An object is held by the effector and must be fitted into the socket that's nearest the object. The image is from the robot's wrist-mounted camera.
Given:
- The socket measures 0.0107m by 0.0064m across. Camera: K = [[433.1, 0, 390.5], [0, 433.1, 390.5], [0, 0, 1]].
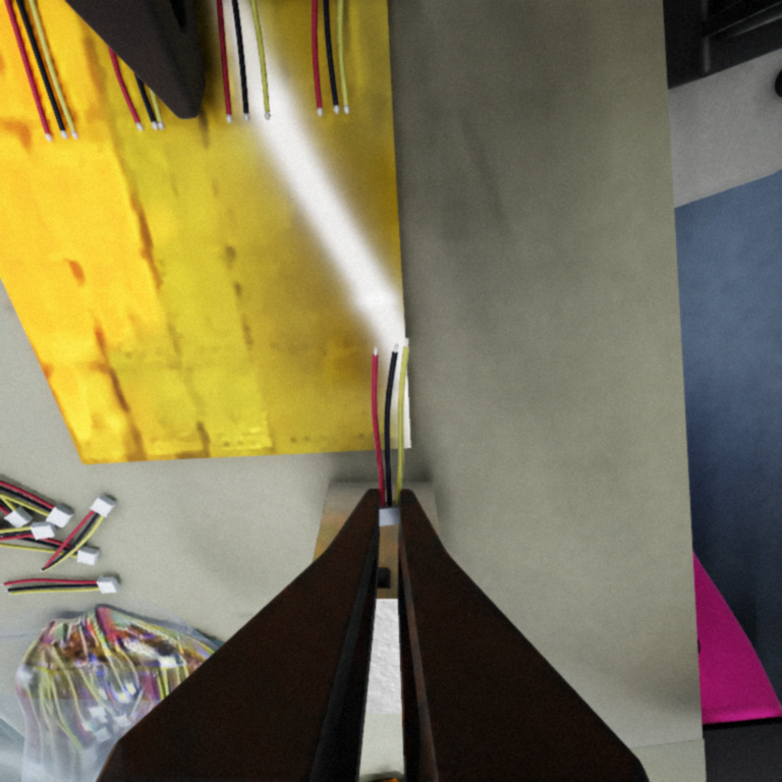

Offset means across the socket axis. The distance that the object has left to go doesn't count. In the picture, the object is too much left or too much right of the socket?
Too much right

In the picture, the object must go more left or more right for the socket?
More left

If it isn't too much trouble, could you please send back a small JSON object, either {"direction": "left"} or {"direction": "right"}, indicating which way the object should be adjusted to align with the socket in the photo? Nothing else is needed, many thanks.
{"direction": "left"}

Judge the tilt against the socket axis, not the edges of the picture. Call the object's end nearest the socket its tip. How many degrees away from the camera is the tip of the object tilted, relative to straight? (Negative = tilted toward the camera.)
5°

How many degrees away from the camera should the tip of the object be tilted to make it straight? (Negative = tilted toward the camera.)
-5°

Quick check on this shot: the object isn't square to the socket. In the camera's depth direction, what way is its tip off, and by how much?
Away from the camera, 5°

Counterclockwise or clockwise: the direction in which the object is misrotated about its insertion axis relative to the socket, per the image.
counterclockwise

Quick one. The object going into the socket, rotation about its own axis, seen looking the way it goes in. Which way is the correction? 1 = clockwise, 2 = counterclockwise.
1

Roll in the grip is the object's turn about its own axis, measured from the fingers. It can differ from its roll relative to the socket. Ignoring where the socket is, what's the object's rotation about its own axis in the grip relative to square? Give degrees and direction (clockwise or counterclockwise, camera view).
11° counterclockwise

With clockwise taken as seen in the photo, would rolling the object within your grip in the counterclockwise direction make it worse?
Yes
